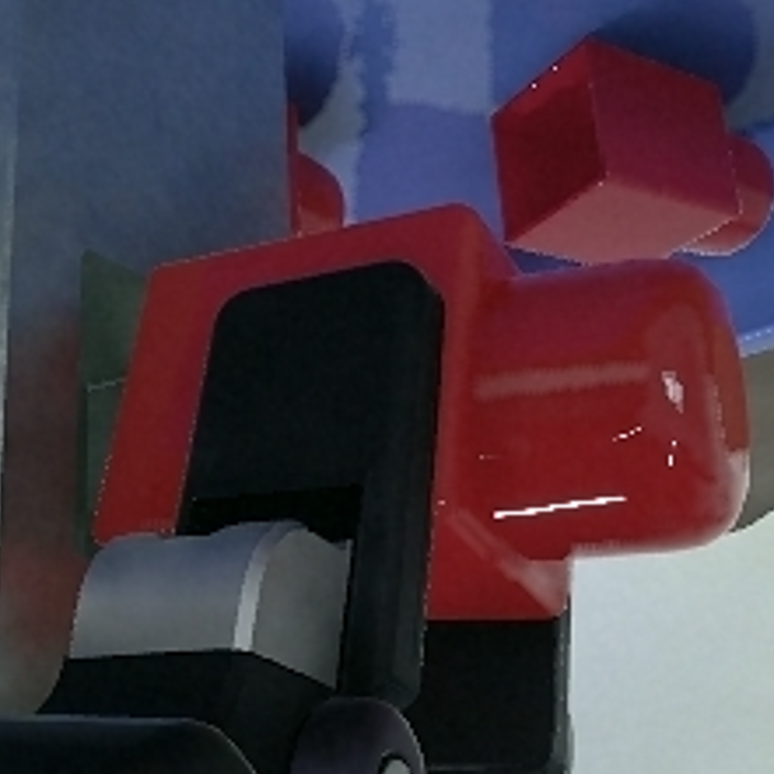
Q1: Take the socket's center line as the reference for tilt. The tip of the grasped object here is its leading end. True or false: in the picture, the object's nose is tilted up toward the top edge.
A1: True
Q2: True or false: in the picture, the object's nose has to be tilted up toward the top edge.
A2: False
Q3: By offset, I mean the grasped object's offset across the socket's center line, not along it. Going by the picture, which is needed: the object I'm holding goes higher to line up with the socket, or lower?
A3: higher
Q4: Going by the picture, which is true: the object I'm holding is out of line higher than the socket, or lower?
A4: lower
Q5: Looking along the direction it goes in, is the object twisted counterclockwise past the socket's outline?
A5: No.
